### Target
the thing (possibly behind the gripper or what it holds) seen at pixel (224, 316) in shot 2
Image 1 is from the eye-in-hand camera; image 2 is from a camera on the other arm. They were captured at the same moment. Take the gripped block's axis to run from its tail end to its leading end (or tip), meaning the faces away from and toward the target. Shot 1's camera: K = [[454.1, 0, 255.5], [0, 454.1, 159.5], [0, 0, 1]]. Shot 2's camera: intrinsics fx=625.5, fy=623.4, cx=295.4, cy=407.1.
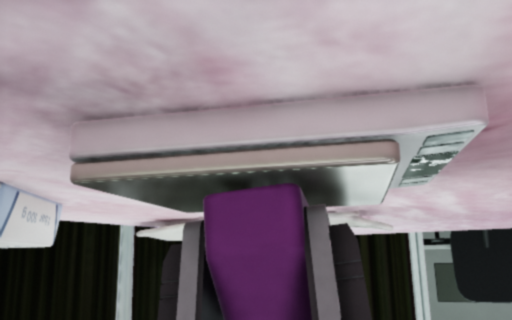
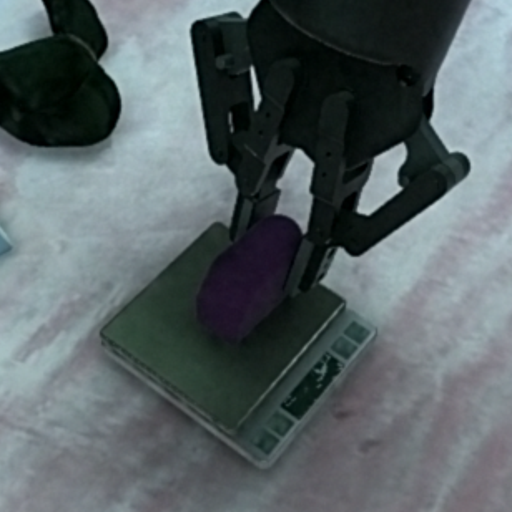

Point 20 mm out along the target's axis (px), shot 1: (259, 251)
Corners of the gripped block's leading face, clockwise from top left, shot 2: (191, 316), (269, 247), (308, 275), (232, 348)
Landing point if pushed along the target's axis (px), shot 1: (268, 189)
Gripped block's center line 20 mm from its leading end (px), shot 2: (255, 271)
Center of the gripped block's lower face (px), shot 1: (269, 212)
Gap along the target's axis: 7.6 mm
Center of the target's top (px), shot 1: (258, 196)
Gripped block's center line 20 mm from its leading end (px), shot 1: (275, 273)
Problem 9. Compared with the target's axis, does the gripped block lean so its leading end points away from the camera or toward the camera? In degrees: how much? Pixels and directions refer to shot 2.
1° toward
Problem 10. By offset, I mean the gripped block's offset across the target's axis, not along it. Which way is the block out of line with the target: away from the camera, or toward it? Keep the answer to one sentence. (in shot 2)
It is out of line away from the camera.
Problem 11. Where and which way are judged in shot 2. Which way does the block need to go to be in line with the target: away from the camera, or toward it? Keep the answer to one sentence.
It needs to go toward the camera.
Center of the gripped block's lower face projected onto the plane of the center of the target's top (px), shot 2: (253, 303)
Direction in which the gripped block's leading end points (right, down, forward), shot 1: [-0.09, -0.94, 0.33]
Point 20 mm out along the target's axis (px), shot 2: (220, 294)
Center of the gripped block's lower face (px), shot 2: (252, 295)
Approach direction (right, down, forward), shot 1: [-0.02, -0.98, 0.21]
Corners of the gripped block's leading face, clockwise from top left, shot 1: (198, 195), (298, 180), (318, 224), (250, 232)
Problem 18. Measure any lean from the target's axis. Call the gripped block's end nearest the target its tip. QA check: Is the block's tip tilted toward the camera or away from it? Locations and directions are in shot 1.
The tip is tilted 7° away from the camera.
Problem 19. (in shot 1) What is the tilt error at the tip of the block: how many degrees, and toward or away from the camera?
7° away from the camera
